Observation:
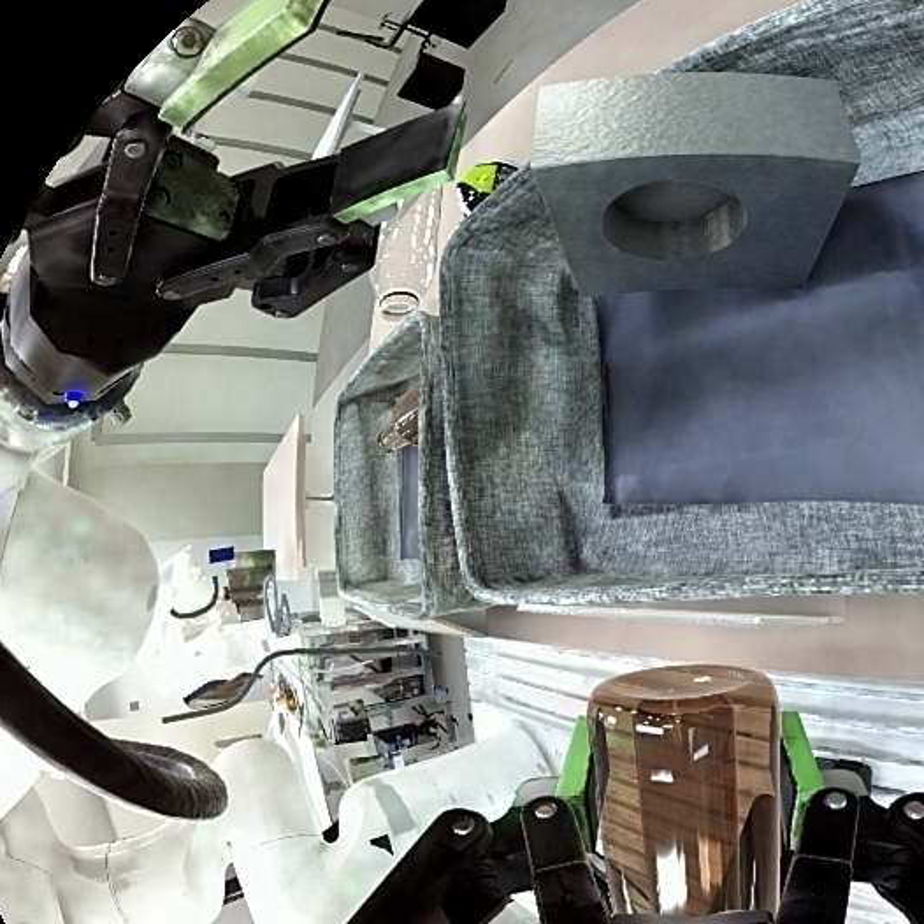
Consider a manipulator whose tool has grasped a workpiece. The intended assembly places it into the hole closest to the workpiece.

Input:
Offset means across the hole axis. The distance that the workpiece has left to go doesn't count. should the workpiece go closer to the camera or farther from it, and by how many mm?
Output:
farther from the camera, 30 mm
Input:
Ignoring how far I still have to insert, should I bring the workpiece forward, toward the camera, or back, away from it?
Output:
I should bring it back.
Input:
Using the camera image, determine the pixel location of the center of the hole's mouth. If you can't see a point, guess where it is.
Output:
[674, 223]
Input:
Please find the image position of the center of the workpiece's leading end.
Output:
[680, 679]
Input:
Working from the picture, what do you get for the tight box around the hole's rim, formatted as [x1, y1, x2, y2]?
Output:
[601, 178, 746, 259]
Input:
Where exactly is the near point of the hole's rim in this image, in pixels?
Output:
[672, 178]
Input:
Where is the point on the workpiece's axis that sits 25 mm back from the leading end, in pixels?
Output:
[686, 765]
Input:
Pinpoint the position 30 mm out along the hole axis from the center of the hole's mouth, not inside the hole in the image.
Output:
[679, 288]
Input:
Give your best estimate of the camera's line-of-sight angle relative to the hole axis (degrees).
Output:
53
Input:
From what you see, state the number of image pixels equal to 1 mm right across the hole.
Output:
2.7
